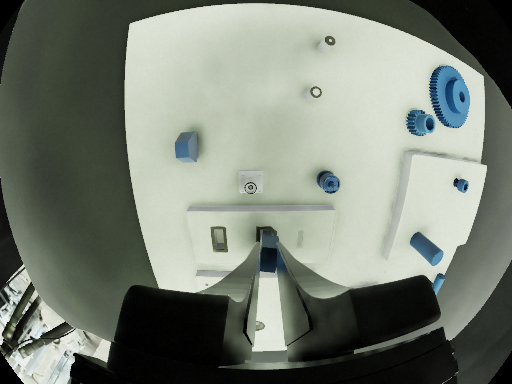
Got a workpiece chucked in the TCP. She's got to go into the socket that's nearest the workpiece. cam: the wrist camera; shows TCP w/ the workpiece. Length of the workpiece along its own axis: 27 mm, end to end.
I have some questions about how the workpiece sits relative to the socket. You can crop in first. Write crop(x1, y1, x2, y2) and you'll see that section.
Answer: crop(220, 190, 320, 290)
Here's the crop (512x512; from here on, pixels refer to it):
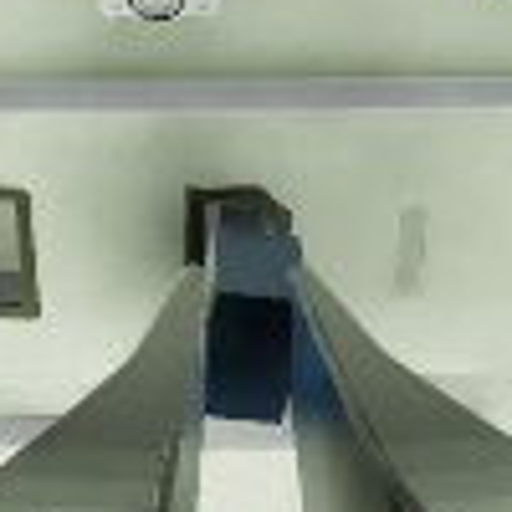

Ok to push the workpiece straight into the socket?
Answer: Yes. It's lined up and straight, so slide it straight in.
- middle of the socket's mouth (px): (237, 254)
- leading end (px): (239, 254)
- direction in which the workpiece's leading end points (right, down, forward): [0.00, -0.32, 0.95]
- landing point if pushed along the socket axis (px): (239, 253)
